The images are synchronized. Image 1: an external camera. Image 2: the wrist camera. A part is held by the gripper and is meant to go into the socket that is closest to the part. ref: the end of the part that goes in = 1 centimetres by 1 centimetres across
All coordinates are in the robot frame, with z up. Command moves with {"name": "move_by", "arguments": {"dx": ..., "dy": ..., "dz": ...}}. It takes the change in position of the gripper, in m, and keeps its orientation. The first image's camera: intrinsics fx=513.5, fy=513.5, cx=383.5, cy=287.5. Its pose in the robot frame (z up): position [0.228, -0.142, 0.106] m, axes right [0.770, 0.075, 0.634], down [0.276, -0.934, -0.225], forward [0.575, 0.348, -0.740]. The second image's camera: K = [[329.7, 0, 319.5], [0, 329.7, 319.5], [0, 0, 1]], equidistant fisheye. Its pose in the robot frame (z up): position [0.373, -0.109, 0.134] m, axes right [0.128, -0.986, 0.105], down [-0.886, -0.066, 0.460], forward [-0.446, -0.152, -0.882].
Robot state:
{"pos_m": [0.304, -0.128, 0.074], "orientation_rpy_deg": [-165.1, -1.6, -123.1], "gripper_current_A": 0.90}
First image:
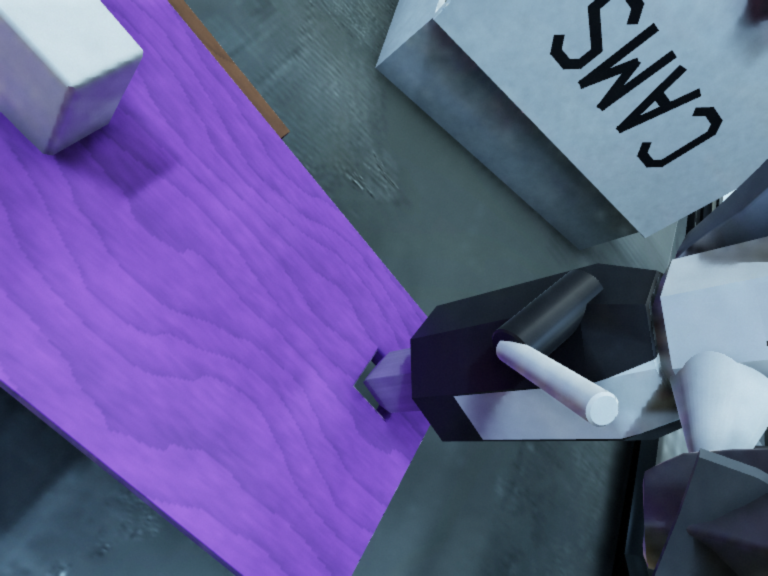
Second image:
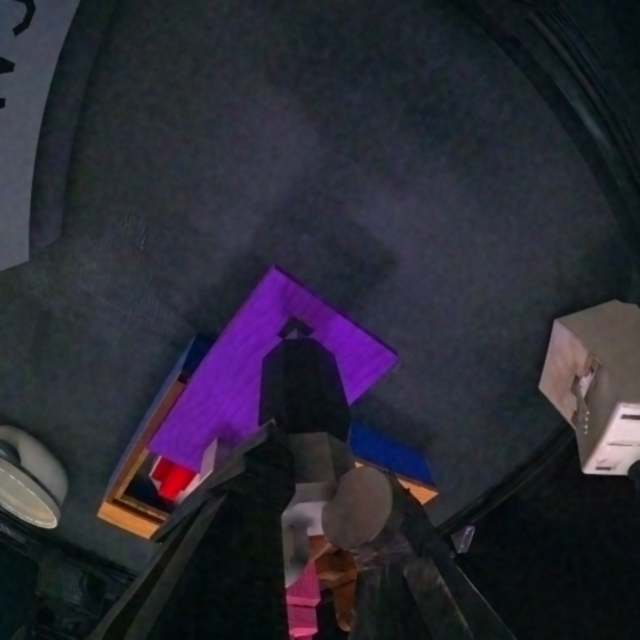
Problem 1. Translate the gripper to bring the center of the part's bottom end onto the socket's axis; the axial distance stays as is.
{"name": "move_by", "arguments": {"dx": 0.002, "dy": 0.000, "dz": 0.000}}
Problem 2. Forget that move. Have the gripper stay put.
{"name": "move_by", "arguments": {"dx": 0.000, "dy": 0.000, "dz": 0.000}}
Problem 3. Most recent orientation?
[-165.1, -1.6, -123.1]
